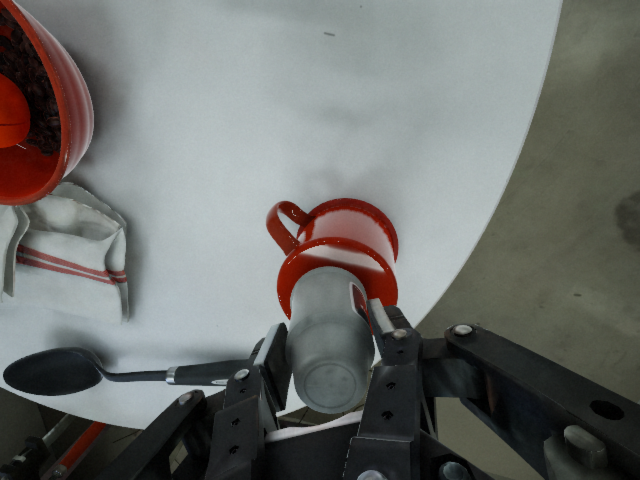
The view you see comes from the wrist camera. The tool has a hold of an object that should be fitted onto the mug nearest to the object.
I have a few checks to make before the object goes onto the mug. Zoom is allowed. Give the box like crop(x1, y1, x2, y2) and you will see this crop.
crop(190, 150, 490, 450)
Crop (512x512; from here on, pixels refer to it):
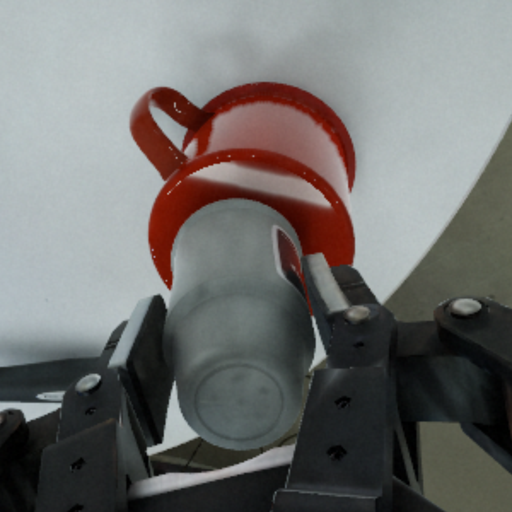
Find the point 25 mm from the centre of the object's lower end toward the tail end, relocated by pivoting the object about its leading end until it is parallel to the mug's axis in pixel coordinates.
(225, 304)
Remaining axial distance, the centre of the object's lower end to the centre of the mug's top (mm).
11.0 mm
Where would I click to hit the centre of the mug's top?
(246, 250)
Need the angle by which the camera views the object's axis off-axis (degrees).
25.6
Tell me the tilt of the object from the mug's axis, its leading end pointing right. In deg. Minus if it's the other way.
-6.2
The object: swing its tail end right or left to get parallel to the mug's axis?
Left
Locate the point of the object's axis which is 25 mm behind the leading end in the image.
(236, 294)
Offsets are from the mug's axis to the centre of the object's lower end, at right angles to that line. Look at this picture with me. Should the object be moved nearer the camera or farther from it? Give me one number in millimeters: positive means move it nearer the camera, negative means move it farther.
-3.5 mm
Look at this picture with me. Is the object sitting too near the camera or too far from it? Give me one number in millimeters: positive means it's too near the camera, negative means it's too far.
+3.5 mm
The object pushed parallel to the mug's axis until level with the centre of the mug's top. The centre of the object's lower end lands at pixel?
(240, 241)
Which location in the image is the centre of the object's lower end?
(236, 258)
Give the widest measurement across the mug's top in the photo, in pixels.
205
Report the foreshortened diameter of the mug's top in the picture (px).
173
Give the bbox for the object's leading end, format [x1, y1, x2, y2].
[172, 197, 301, 314]
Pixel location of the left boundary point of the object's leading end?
(173, 245)
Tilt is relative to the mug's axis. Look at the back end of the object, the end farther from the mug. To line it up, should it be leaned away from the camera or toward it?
Away
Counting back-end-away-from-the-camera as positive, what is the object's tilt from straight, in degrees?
-10.0 degrees
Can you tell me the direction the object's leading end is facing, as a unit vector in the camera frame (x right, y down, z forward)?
[0.03, -0.24, 0.97]
